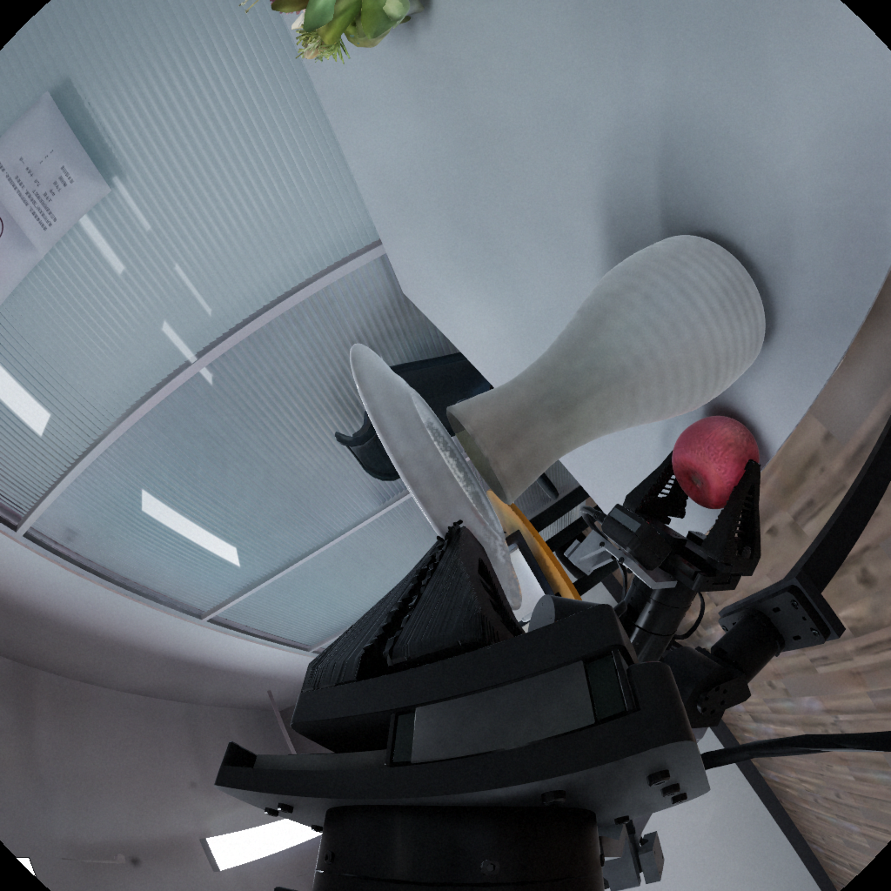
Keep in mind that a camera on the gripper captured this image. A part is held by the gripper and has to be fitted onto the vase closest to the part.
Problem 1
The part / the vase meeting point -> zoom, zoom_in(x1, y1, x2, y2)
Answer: zoom_in(370, 320, 610, 560)
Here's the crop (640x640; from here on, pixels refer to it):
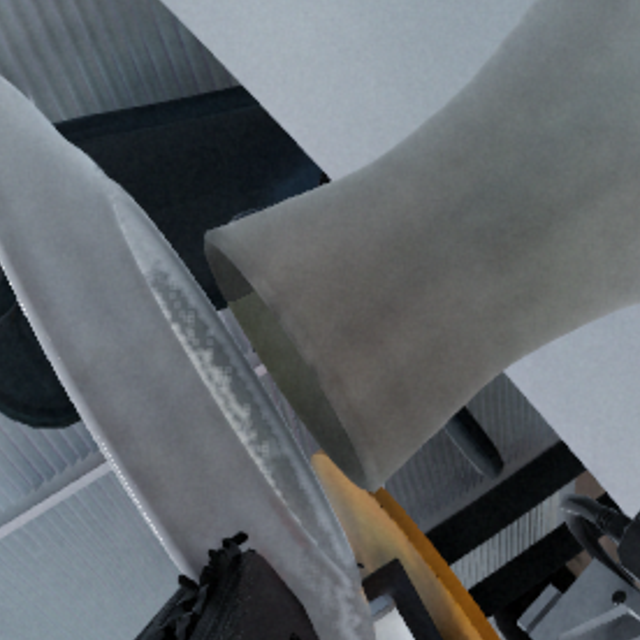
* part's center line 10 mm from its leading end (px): [193, 407]
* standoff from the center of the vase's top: 9.1 mm
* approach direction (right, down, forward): [0.84, -0.54, 0.08]

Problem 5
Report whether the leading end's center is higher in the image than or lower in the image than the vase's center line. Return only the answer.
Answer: higher

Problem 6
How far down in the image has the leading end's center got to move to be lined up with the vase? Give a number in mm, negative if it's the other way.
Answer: +2.6
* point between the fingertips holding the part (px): [250, 585]
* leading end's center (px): [237, 380]
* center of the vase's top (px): [285, 365]

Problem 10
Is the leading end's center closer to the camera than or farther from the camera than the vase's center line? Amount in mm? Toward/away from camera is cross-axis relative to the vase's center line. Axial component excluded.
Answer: Can't tell exactly from this view: probably between 2.0 mm closer and 13.0 mm farther. I'd look again from closer, or from another side.
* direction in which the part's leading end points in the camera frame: [0.84, -0.53, -0.11]
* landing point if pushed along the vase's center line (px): [277, 354]
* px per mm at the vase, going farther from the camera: 0.7
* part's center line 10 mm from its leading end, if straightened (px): [193, 408]

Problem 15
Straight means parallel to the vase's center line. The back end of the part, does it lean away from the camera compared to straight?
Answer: Yes

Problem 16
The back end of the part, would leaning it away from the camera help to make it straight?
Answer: No
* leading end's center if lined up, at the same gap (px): [245, 391]
